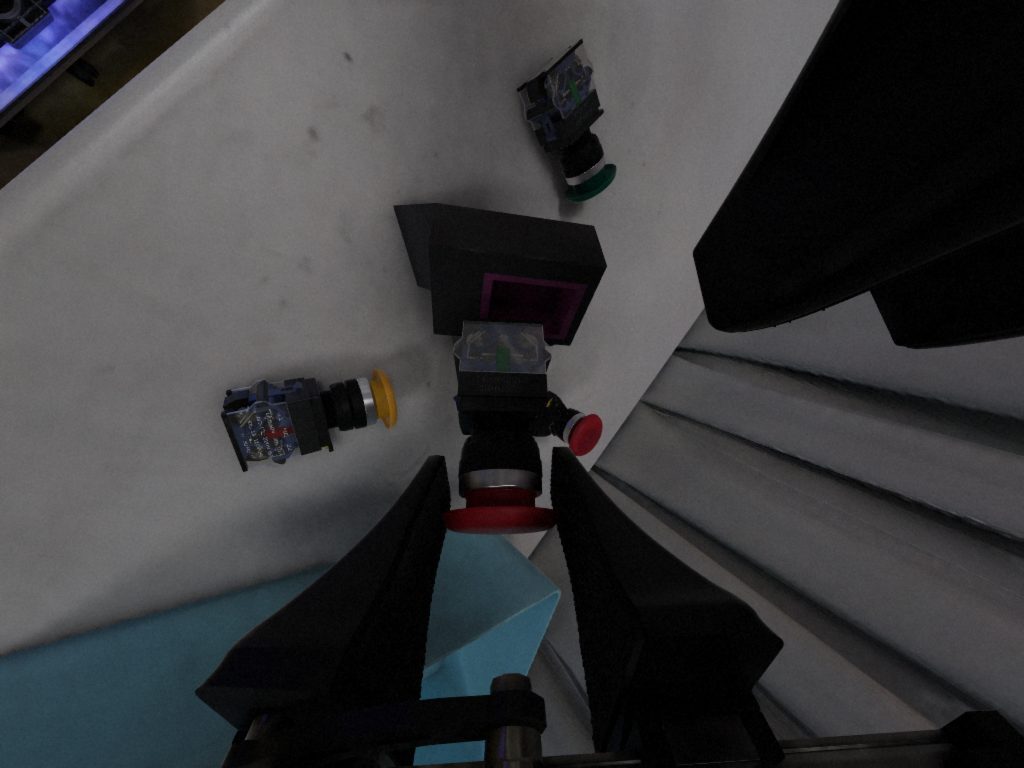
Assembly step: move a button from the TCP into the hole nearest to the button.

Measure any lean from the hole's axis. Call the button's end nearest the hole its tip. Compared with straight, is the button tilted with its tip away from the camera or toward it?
It's tilted with its tip toward the camera.
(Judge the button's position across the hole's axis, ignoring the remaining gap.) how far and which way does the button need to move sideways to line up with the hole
13.3 mm right
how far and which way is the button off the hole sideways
13.3 mm left
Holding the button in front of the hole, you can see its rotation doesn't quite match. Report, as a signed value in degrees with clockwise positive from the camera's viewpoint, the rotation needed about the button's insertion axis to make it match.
+4.9 degrees
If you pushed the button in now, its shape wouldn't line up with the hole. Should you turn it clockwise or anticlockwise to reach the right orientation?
Turn it clockwise.
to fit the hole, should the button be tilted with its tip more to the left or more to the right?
left
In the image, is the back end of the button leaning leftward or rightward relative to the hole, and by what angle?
Leftward, 1.8°
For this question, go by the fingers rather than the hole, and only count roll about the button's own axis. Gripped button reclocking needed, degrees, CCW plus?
+5.7°
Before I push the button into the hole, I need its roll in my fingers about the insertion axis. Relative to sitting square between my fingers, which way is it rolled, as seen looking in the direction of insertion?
Clockwise
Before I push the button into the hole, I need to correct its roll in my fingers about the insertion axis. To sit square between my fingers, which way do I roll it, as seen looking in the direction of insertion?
Counterclockwise
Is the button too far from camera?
No
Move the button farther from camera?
Yes
